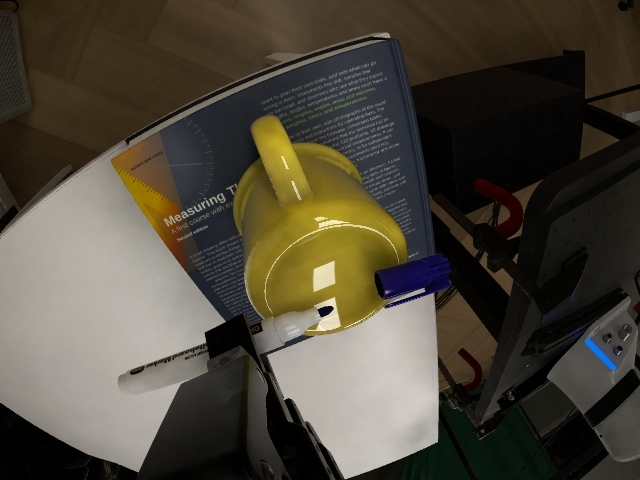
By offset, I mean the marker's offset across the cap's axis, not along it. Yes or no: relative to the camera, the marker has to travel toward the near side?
No
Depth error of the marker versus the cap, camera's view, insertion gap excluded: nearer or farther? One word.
nearer
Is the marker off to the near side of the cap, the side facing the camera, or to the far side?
near
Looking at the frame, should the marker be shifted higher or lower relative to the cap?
Higher
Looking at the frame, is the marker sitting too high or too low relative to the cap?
Too low
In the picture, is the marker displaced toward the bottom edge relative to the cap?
Yes
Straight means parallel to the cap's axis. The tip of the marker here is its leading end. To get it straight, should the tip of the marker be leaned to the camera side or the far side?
Lean it 3° to the far side.
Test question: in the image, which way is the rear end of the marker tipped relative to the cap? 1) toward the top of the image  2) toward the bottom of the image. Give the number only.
2
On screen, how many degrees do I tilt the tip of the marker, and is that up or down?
9°, down
